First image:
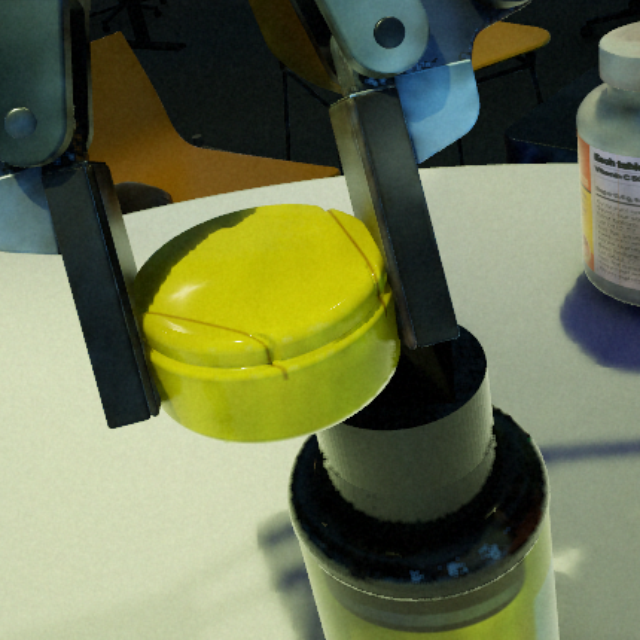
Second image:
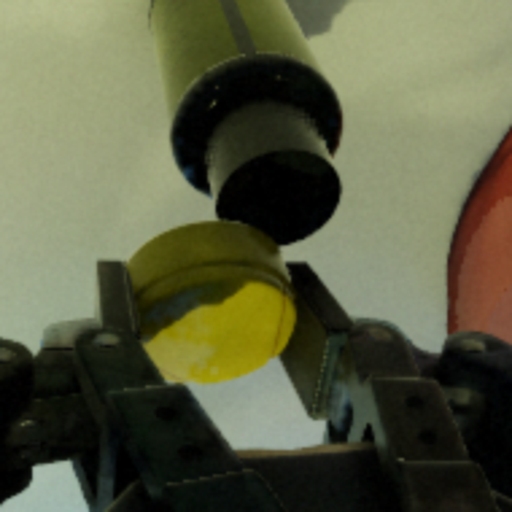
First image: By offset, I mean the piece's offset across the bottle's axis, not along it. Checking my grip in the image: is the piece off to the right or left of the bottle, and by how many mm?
Left, 19 mm

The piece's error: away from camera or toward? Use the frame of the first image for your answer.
Toward the camera.

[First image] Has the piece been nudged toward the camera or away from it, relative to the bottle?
Toward it

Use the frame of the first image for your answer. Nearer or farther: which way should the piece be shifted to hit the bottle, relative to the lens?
Farther
